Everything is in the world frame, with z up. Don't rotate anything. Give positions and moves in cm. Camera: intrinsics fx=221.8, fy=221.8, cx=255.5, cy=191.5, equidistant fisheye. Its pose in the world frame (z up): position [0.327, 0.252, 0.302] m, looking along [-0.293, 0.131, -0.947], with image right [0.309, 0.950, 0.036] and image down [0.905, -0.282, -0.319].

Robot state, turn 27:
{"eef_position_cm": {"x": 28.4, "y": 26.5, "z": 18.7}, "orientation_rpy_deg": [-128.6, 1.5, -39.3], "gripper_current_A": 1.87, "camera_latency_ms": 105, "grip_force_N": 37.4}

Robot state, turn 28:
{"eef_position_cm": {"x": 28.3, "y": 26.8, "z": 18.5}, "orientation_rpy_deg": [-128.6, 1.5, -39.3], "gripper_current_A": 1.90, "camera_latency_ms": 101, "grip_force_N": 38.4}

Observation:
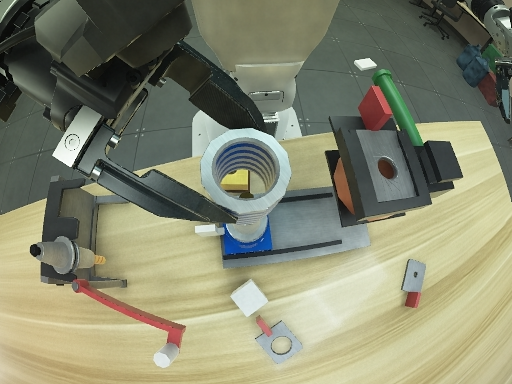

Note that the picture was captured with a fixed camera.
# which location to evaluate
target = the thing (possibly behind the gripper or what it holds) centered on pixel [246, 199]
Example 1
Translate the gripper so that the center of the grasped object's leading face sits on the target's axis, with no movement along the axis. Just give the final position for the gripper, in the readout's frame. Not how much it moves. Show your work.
Now at {"x": 28.3, "y": 26.8, "z": 18.5}
Move by {"x": 0.5, "y": 0.2, "z": 0.0}
x: 28.3 + 0.5 = 28.8
y: 26.8 + 0.2 = 27.0
z: 18.5 + 0.0 = 18.5
Final answer: {"x": 28.8, "y": 27.0, "z": 18.5}
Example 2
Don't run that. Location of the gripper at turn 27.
{"x": 28.4, "y": 26.5, "z": 18.7}
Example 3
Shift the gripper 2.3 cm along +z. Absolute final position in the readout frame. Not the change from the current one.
{"x": 28.3, "y": 26.8, "z": 20.8}
